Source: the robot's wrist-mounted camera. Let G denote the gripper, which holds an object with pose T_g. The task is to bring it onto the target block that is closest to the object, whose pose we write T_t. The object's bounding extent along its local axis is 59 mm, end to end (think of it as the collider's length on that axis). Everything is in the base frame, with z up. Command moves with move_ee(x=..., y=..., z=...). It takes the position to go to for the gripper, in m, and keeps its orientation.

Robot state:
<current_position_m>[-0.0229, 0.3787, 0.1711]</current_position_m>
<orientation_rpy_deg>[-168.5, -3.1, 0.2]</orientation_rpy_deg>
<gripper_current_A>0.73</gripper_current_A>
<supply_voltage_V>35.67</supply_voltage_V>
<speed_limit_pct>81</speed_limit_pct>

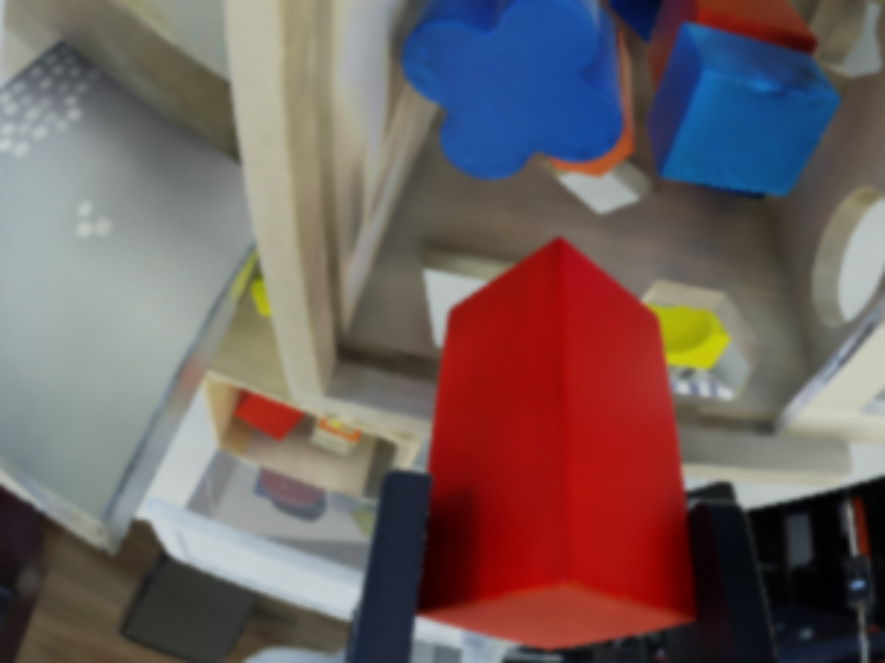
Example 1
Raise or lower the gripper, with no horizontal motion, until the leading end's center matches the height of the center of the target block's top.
move_ee(x=-0.0229, y=0.3787, z=0.1038)
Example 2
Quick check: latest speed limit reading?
81%
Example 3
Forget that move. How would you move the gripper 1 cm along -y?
move_ee(x=-0.0229, y=0.3687, z=0.1711)
